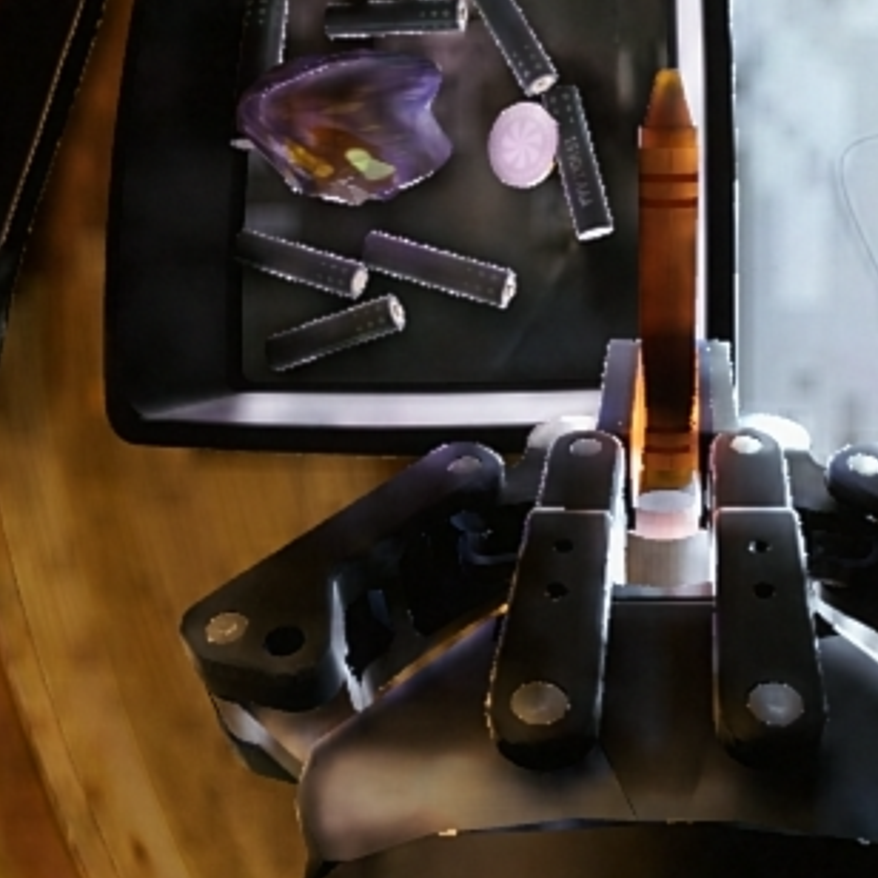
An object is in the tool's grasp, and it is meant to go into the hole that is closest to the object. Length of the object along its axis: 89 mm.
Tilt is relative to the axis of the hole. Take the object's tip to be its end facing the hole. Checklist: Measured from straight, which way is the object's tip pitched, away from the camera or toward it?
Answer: The tip is pitched 6° toward the camera.
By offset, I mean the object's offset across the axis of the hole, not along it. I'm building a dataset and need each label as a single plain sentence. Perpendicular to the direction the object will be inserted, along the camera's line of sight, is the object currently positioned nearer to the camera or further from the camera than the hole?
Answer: It is positioned further from the camera.
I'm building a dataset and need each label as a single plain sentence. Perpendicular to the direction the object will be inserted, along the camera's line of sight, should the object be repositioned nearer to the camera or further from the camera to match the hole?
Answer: It should be repositioned nearer to the camera.
